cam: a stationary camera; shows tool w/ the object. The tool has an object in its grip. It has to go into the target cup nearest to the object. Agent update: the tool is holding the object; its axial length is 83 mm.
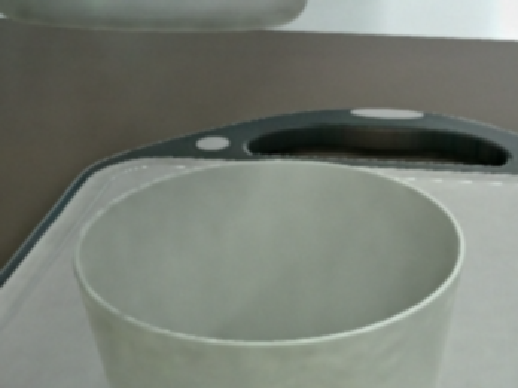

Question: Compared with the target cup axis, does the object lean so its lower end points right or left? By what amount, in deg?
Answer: left, 3.7°
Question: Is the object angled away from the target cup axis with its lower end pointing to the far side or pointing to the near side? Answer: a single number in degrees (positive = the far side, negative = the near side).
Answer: -12.3
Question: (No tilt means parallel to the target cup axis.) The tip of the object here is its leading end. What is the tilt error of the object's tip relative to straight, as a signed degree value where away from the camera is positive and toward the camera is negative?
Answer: -12.3°
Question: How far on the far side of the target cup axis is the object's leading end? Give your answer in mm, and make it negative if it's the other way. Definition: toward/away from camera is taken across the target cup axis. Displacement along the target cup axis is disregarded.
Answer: 14
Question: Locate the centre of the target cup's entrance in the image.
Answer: [272, 238]
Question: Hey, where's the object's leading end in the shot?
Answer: [151, 22]
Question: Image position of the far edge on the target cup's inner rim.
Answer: [259, 163]
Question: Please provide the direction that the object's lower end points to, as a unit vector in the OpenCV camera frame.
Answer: [-0.04, 0.95, 0.31]
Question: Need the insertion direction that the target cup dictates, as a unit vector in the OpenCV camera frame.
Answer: [-0.01, 0.86, 0.52]
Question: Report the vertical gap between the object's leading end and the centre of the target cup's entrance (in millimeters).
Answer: 40 mm
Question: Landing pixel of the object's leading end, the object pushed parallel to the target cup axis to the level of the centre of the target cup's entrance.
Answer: [173, 212]
